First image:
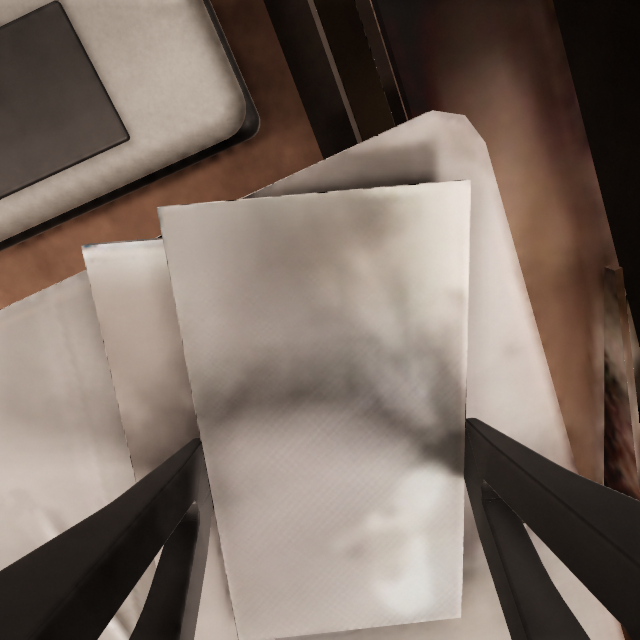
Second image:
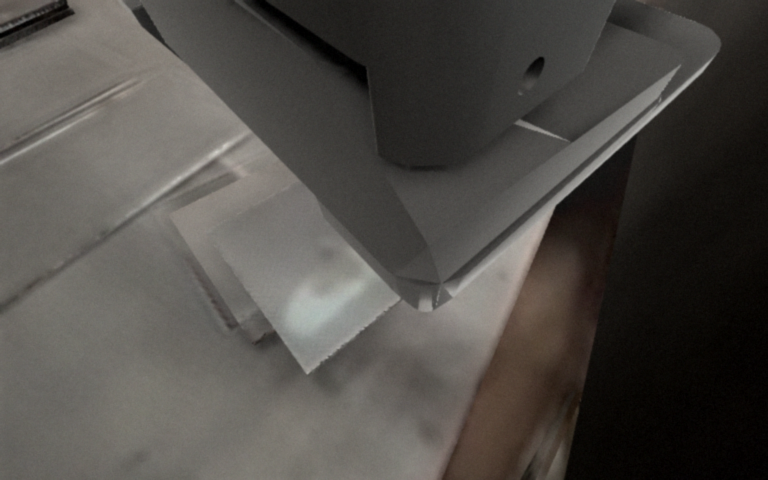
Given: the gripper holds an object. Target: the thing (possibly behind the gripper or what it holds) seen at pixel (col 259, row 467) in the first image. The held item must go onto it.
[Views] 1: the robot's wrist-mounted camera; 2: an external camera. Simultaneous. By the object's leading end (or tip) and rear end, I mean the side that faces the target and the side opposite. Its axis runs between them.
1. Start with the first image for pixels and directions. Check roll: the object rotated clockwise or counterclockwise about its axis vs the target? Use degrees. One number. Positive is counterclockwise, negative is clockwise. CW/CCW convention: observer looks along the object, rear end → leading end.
1

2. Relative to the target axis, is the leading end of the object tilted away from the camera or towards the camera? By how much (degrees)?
0°

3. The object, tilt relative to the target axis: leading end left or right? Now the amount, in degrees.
1° right

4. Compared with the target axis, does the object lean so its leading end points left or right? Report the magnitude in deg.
1° right

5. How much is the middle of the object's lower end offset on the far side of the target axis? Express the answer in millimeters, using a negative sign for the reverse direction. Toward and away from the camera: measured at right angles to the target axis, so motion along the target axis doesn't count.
-8.0

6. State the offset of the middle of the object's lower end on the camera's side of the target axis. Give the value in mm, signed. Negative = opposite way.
8.0
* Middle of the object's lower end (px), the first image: [335, 441]
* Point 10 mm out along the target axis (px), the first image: [257, 494]
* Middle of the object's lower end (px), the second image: [389, 208]
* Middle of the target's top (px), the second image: [344, 192]
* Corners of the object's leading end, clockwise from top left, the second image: [207, 235], [438, 108], [544, 184], [308, 376]
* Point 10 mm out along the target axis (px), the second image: [343, 174]
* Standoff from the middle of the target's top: 3.3 mm
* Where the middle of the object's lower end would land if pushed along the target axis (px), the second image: [389, 213]
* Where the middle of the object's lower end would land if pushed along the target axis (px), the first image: [333, 434]
